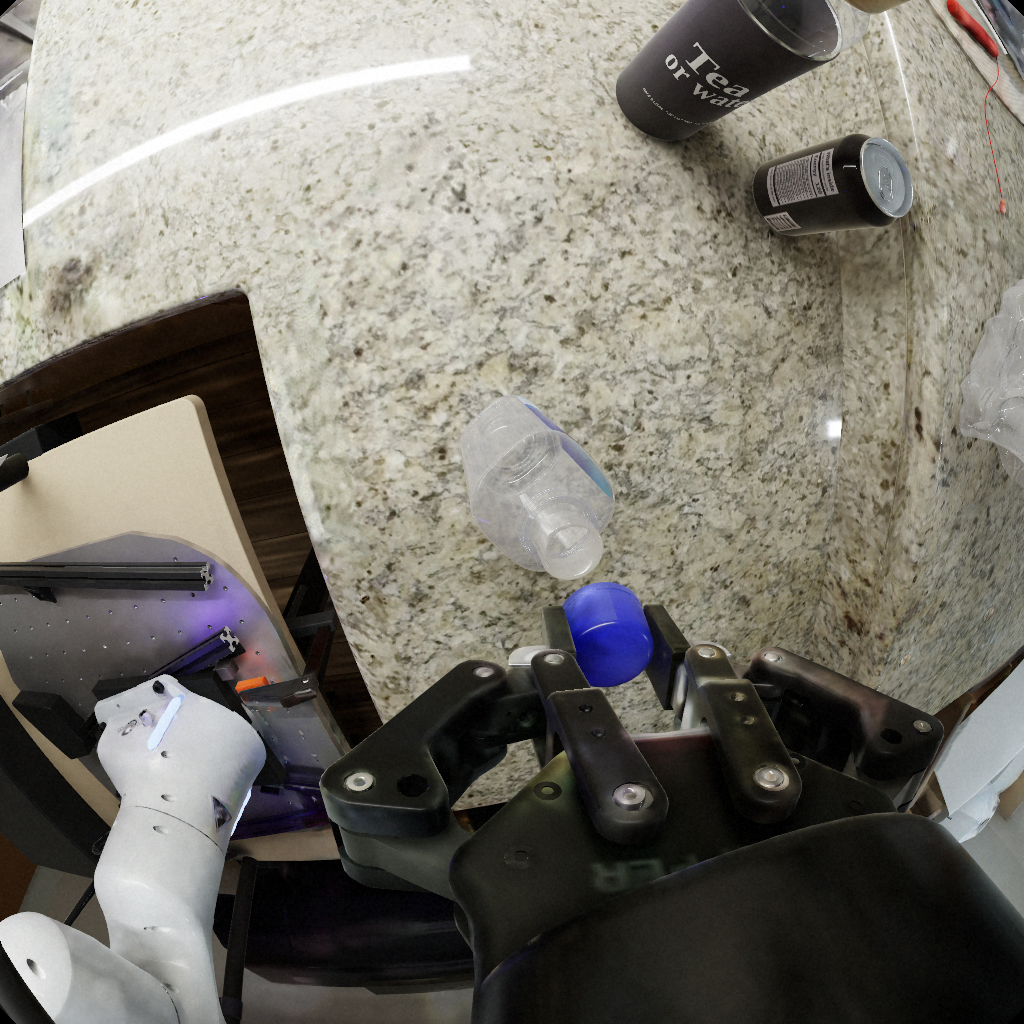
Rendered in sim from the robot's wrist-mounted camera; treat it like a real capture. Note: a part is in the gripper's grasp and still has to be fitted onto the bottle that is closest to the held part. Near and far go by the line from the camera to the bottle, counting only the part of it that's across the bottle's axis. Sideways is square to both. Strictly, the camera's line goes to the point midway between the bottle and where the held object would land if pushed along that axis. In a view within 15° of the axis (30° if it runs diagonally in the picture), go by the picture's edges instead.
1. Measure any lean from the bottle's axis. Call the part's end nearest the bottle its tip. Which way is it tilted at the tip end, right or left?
right
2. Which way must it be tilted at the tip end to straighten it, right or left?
left
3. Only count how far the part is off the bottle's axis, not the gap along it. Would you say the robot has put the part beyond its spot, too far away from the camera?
Yes
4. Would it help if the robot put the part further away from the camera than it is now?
No
